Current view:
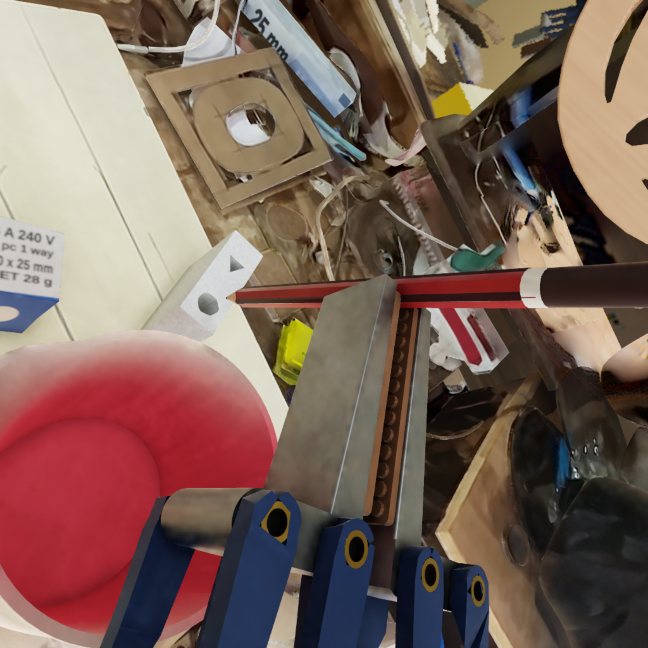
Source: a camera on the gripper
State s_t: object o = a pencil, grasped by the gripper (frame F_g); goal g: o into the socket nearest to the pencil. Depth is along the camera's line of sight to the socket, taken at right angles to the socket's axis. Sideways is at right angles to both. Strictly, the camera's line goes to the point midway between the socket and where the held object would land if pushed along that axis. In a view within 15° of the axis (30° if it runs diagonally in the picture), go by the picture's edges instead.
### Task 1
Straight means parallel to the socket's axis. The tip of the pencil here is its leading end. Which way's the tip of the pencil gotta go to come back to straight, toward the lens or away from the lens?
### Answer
Toward
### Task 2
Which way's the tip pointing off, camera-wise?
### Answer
Away from the camera.
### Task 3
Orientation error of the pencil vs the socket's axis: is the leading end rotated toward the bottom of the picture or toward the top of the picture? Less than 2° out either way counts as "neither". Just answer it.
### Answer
up
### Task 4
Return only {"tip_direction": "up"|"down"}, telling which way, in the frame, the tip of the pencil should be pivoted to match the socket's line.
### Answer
{"tip_direction": "down"}
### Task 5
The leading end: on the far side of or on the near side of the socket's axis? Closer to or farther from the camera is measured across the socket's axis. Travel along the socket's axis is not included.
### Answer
near side
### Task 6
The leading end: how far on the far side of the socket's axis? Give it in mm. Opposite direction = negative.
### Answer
-3.5
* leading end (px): (226, 297)
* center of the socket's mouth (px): (208, 304)
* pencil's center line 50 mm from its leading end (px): (292, 295)
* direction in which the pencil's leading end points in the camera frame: [-0.61, -0.03, 0.80]
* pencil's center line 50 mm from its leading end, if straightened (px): (302, 249)
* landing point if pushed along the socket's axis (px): (205, 311)
